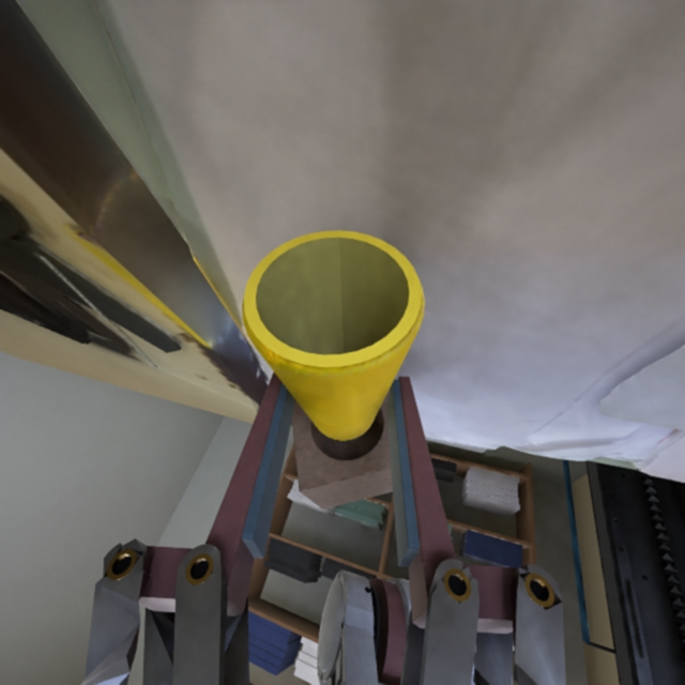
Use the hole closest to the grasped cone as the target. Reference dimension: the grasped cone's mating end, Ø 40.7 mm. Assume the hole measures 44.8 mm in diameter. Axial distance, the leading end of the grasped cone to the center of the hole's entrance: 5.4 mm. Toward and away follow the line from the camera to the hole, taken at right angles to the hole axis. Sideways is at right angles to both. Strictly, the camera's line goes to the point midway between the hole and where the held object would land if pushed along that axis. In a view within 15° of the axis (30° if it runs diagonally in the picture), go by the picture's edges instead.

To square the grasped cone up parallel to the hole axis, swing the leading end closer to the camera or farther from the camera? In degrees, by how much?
Closer, 8 degrees

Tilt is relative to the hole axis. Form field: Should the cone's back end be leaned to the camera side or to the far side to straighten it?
The back end should be leaned 8° to the far side.
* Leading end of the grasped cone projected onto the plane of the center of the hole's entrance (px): [345, 418]
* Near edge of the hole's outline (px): [360, 457]
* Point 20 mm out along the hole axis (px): [341, 408]

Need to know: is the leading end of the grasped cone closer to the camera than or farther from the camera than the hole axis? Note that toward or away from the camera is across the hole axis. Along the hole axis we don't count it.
Farther

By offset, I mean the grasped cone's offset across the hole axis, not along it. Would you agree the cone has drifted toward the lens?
No
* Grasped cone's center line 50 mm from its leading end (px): [340, 380]
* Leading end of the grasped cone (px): [344, 415]

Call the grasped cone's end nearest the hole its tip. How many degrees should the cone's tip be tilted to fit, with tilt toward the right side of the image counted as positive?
5°

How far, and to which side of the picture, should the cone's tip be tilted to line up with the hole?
5° to the right
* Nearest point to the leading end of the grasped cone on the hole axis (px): [345, 418]
